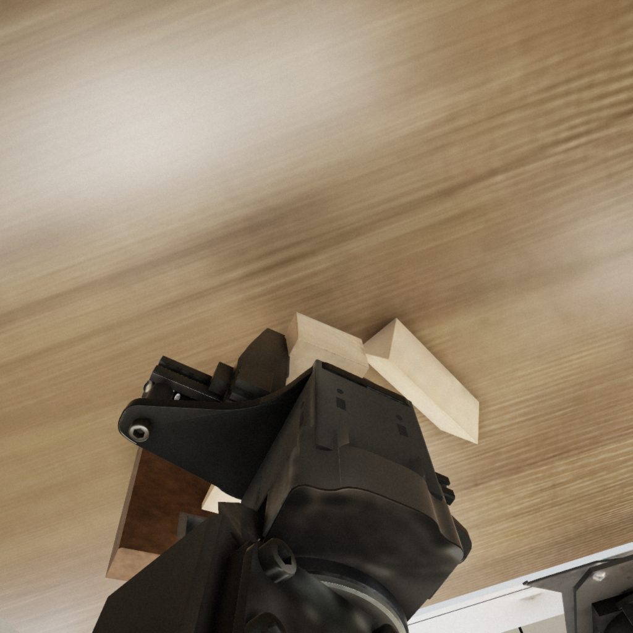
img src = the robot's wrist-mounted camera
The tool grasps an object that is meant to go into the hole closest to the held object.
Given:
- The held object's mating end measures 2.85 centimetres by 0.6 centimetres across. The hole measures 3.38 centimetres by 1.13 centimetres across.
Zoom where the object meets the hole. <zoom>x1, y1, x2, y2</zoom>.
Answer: <zoom>80, 313, 400, 633</zoom>
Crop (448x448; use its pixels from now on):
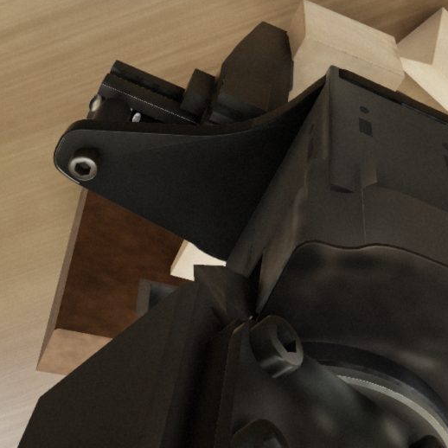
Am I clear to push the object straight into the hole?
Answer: No. Swing the object's tail end 3.3° nearer to the camera, pivoting on its leading end. Twist it 3.1° anticlockwise, as seen from its tail end. Shift the object 2.9 mm further from the camera. Then slide it straight in.
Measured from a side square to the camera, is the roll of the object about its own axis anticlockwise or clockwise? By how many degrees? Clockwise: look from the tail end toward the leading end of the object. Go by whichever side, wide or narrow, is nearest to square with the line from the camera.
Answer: Anticlockwise, 20.0°
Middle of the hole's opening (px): [201, 309]
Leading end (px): [215, 283]
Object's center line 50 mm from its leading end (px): [286, 157]
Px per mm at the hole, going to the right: 3.2
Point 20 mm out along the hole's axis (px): [225, 267]
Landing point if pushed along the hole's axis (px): [196, 315]
